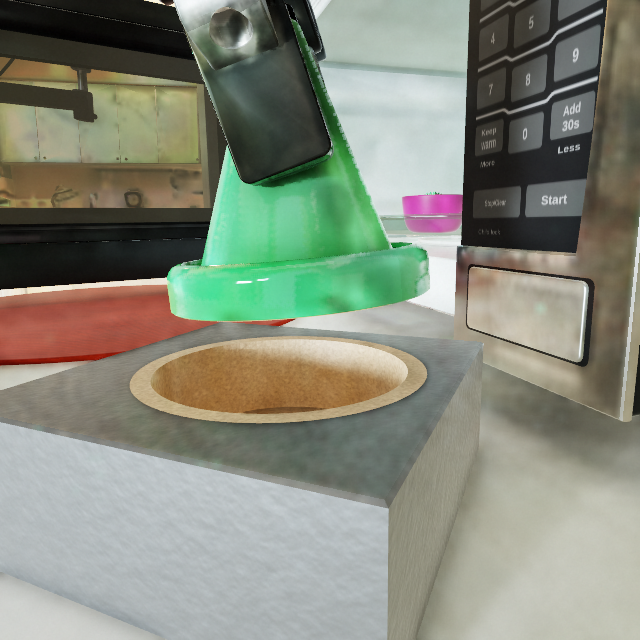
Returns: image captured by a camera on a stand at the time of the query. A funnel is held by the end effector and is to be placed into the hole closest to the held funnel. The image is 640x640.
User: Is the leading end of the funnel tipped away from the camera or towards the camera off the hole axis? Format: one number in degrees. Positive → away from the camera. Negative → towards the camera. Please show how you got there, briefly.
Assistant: If it were straight, the funnel would be seen about 82° from end-on
It's seen about 83° from end-on
Its top leans 83 - 82 = 1° away from the camera, so its leading end points towards the camera
So: -1
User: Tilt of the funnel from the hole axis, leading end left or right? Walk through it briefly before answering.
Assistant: Leading end at (301, 296)
30 mm back along its center line: (290, 185)
If it were straight, that would be at (298, 184)
The difference has a component of 7.9 px left
At about 3.76 px/mm, that's 7.9 / 3.76 = 2.1 mm
Its top leans asin(2.1 / 30) = 4° that way, so its leading end points right
So: Right
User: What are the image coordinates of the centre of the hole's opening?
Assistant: (281, 367)
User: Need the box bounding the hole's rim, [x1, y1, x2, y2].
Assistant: [150, 339, 407, 413]
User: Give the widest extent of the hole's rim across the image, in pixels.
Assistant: 258
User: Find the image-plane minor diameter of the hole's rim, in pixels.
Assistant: 74
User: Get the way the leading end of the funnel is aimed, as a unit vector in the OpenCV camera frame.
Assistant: [0.09, 0.98, 0.18]
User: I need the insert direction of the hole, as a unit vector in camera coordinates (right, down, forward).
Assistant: [0.02, 0.98, 0.19]
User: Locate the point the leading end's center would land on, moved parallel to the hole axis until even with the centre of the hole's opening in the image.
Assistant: (303, 367)
